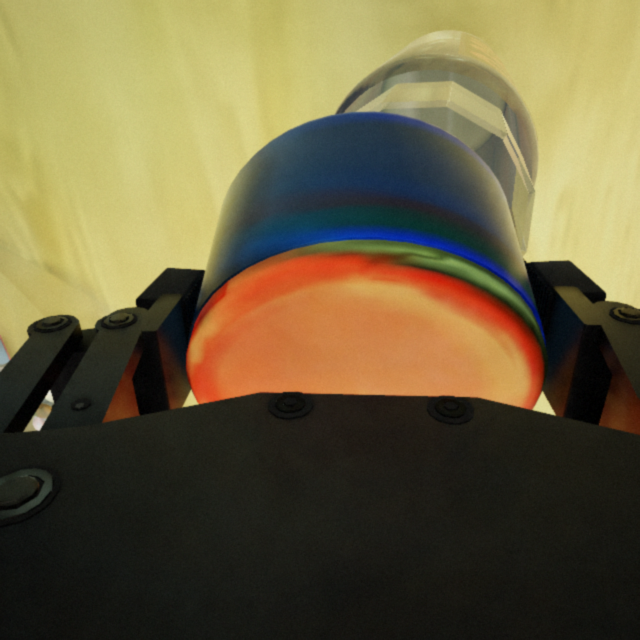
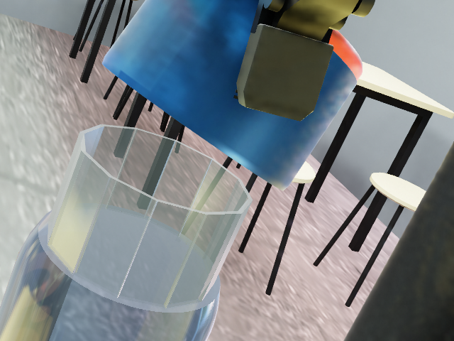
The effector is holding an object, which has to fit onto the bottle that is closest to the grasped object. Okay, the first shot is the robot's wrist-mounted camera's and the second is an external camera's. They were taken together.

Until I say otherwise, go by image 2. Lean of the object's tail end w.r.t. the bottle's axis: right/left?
right

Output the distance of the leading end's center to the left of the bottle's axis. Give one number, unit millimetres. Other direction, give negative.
-2.8

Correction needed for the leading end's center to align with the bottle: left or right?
left

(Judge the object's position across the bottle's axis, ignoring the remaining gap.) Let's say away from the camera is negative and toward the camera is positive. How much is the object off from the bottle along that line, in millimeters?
+9.5 mm

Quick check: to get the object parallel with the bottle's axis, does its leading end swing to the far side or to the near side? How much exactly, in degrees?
far side, 13.7 deg
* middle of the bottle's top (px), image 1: (412,221)
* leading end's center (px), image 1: (361,247)
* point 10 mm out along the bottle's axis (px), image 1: (408,236)
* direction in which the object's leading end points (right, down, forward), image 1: [0.05, -0.73, 0.68]
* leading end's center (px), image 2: (194,127)
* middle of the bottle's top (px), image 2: (167,166)
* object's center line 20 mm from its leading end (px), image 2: (234,69)
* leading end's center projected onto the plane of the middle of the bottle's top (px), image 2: (172,180)
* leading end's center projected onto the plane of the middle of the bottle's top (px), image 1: (372,220)
